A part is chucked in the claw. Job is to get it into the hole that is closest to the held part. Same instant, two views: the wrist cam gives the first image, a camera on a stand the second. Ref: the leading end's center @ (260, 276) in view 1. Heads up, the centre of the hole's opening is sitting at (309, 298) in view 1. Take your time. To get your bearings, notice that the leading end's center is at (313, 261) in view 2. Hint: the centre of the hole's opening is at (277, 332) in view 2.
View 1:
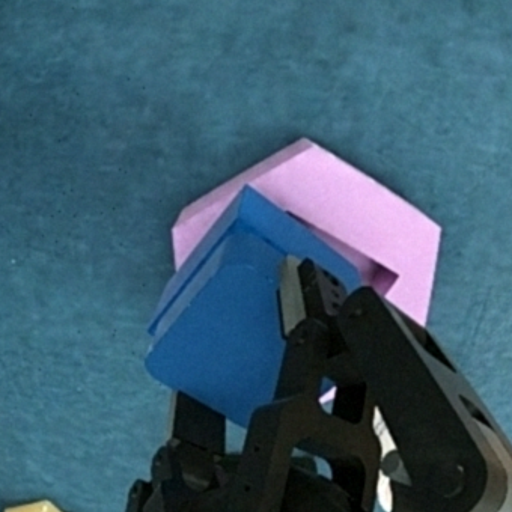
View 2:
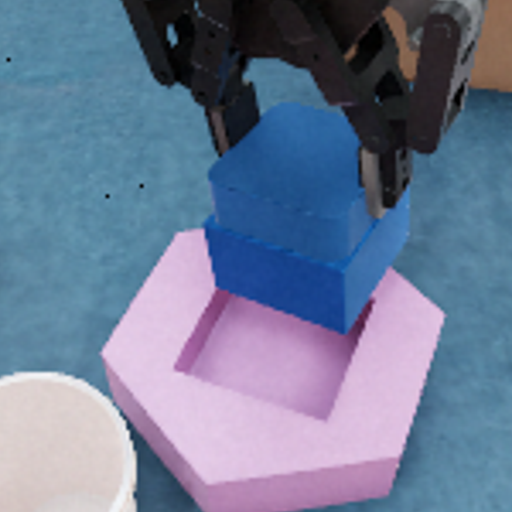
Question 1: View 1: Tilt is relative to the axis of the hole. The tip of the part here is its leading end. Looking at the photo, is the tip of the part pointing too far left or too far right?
It's pointing too far right.
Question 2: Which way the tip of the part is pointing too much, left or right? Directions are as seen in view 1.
It points too much to the right.
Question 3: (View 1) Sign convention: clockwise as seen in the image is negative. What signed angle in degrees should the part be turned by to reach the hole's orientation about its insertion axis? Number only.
8
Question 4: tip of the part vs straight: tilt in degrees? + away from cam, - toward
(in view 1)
-5°
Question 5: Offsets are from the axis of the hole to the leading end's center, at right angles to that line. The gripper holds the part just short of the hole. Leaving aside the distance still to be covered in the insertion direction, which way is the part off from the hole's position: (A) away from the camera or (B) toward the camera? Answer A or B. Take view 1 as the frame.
B
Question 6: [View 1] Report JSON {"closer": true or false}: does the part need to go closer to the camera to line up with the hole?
{"closer": false}
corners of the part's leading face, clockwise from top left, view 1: (246, 182), (358, 268), (271, 352), (165, 285)
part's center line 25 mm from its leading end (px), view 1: (257, 306)
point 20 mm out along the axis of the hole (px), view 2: (278, 304)
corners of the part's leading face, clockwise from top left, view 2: (286, 199), (408, 237), (345, 335), (214, 287)
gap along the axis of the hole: 15.8 mm
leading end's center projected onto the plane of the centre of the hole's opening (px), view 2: (311, 284)
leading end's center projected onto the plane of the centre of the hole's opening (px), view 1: (259, 264)
